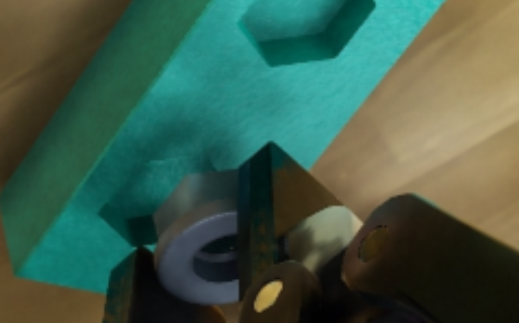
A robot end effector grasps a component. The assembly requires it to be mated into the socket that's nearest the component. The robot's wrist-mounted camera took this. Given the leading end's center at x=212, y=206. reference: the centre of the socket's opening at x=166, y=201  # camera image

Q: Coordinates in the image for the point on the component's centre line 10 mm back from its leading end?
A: x=225, y=251

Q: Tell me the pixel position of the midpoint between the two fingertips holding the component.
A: x=231, y=238

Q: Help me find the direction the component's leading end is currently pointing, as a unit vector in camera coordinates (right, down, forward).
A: [-0.22, -0.58, 0.79]

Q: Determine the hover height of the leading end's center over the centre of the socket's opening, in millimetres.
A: 8

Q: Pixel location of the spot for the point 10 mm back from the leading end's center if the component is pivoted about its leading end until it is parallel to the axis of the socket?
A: x=229, y=249

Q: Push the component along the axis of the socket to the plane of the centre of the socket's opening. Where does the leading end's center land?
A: x=199, y=174

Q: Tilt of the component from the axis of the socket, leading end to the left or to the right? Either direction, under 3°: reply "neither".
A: Right

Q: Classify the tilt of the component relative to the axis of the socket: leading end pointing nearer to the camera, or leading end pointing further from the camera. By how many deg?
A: 0°

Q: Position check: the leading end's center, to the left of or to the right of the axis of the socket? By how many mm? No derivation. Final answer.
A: 7 mm right

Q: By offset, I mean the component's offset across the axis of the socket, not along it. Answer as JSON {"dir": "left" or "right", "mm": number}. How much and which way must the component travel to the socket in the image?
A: {"dir": "left", "mm": 7}

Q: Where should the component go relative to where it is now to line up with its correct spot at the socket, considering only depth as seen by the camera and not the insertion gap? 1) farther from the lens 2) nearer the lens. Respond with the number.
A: 1

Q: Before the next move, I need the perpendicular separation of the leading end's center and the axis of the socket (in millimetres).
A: 8
